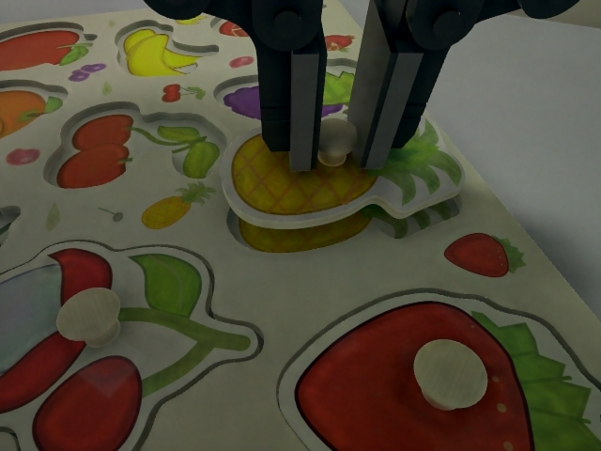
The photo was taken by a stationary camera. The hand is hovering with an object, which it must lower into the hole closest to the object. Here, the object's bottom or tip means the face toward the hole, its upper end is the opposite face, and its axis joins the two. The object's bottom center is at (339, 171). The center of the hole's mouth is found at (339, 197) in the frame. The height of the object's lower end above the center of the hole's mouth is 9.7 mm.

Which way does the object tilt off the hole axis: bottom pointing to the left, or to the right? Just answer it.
Left

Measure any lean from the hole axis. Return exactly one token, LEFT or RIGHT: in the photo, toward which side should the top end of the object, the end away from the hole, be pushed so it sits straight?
LEFT

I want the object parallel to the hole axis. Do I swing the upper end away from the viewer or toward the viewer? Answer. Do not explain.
Away

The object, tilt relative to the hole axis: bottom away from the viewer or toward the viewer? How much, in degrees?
Away, 11°
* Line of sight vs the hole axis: 49°
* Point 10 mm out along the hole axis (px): (340, 170)
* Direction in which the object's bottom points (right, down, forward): [-0.04, 0.55, 0.84]
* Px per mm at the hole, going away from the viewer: 2.2
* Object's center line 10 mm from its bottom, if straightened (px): (340, 141)
